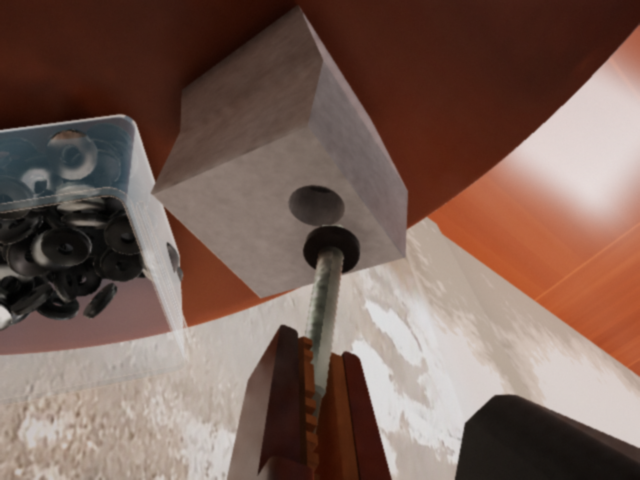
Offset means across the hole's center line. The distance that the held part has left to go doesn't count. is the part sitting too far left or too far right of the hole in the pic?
too far right
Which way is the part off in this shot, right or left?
It's off to the right.
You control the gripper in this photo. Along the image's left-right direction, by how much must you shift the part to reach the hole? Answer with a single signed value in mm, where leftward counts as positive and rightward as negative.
+6 mm
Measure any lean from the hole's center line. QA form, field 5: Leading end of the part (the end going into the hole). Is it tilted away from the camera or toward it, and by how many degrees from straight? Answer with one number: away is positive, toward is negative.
6°
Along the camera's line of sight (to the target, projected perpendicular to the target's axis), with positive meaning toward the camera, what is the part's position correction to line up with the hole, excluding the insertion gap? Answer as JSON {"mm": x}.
{"mm": -2}
